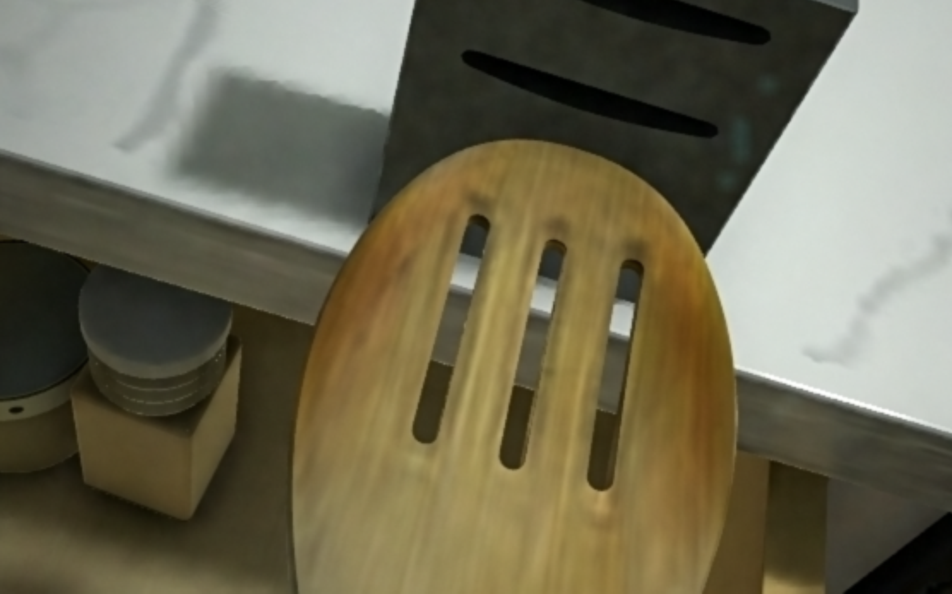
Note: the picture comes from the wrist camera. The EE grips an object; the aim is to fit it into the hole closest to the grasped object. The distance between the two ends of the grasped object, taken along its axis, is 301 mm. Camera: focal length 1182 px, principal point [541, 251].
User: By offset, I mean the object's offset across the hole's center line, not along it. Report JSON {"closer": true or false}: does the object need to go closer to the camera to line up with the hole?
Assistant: {"closer": false}
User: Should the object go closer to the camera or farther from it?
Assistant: Farther
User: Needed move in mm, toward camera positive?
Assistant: -3 mm
